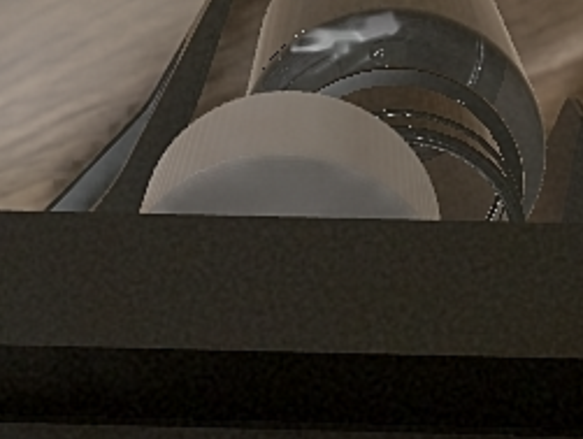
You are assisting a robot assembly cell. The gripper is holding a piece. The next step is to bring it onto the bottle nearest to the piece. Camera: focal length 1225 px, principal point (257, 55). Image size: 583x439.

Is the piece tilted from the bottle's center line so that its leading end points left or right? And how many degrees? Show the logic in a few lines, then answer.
Leading end at (290, 227)
10 mm back along its center line: (287, 267)
If it were straight, that would be at (287, 266)
The difference has a component of 0.0 px left
At about 8.45 px/mm, that's 0.0 / 8.45 = 0.0 mm
Its back end leans asin(0.0 / 10) = 0° that way
So: 0°
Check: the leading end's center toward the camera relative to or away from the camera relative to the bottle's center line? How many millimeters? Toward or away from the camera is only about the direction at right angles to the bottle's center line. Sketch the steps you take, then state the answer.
Leading end at (290, 227), bottle at (398, 248)
Gap along the axis ≈ 3.2 mm
Pushed straight on, it lands at (291, 216)
Its miss has a component of 31.3 px toward the camera
Scale that way ≈ 6.98 px/mm
Offset = 31.3 / 6.98 = 4.5 mm
So: Toward, 4.5 mm
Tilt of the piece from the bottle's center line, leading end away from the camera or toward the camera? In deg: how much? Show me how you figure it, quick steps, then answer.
If it were straight, the piece would be seen about 27° from end-on
It's seen about 28° from end-on
Its back end leans 28 - 27 = 1° away from the camera, so its leading end points toward the camera
So: Toward, 1°
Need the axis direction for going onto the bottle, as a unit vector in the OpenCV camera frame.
[0.07, -0.33, 0.94]
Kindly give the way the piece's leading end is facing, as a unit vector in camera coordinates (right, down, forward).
[0.07, -0.34, 0.94]
